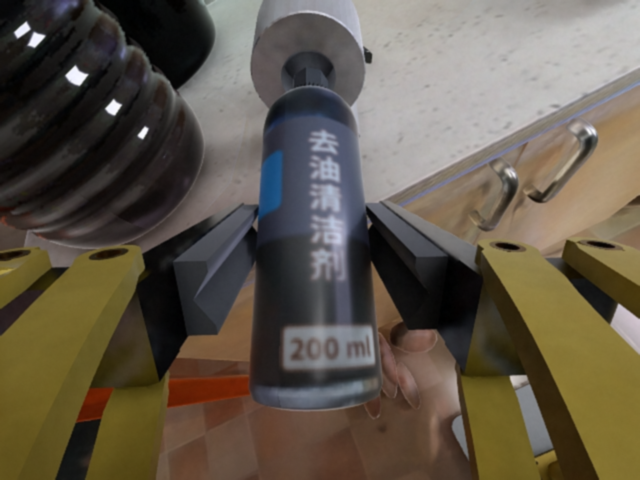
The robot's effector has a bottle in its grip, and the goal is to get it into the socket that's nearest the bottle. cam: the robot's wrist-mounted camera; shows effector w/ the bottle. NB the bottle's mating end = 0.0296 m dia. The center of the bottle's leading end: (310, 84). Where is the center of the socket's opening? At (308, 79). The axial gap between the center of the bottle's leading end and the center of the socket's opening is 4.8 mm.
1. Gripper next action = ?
Tilt the bottle's tail end 6° towards the camera, pivoting on its leading end. Shift the bottle 1 mm left. Then guide it straight in.
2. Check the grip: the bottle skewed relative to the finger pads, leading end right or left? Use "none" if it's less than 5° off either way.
none
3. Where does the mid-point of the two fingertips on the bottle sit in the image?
(312, 223)
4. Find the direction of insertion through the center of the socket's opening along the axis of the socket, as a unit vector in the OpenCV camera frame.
[-0.02, -0.90, 0.44]
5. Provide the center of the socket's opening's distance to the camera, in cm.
18.4 cm
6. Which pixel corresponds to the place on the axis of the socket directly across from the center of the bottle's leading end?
(308, 84)
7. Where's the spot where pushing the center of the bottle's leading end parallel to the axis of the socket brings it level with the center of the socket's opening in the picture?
(310, 78)
